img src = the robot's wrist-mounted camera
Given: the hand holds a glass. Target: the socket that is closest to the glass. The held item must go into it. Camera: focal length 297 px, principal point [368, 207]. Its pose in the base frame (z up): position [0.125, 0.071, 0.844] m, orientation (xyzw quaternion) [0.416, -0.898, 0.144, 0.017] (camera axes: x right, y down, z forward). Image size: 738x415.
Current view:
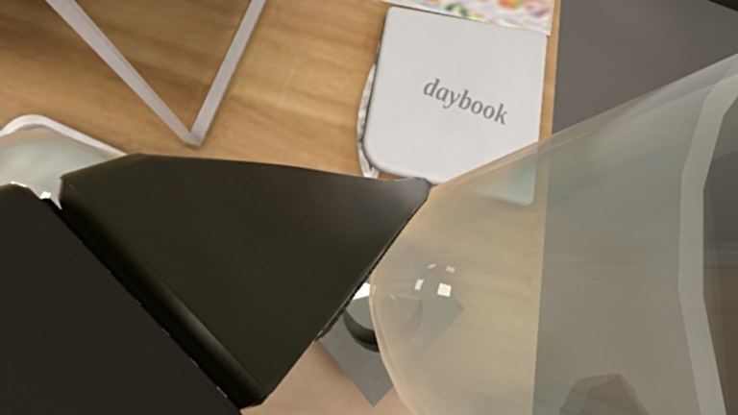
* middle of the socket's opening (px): [383, 307]
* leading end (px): [382, 286]
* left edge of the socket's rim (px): [341, 308]
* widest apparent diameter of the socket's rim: 87 px
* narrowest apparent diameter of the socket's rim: 81 px
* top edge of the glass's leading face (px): [382, 245]
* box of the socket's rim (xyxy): [341, 265, 422, 352]
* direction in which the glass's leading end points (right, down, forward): [-0.21, 0.22, 0.95]
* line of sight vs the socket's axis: 12°
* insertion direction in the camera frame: [-0.15, 0.24, 0.96]
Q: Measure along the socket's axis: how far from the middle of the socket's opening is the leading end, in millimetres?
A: Can't tell exactly from nearly end-on: probably 0 to 17 mm. A side view would settle it.
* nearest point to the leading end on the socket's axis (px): [387, 309]
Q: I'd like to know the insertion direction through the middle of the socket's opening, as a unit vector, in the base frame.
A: [0.00, 0.00, -1.00]
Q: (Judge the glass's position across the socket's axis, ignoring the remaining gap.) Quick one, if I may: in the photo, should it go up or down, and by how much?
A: Down, 15.5 mm
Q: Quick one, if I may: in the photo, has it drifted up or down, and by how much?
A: Up, 15.5 mm
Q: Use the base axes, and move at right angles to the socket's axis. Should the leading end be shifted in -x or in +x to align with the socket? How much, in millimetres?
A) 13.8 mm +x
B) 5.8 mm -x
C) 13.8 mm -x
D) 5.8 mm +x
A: C
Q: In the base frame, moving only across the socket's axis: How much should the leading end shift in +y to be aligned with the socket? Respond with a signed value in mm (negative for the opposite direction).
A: 7.8
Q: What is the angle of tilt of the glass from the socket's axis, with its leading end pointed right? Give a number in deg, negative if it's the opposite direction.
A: -3
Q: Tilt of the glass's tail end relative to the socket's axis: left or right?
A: right
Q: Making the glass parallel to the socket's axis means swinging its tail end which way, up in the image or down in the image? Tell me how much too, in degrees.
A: 1° up
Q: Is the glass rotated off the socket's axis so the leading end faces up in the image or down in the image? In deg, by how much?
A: 1° up
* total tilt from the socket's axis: 3°
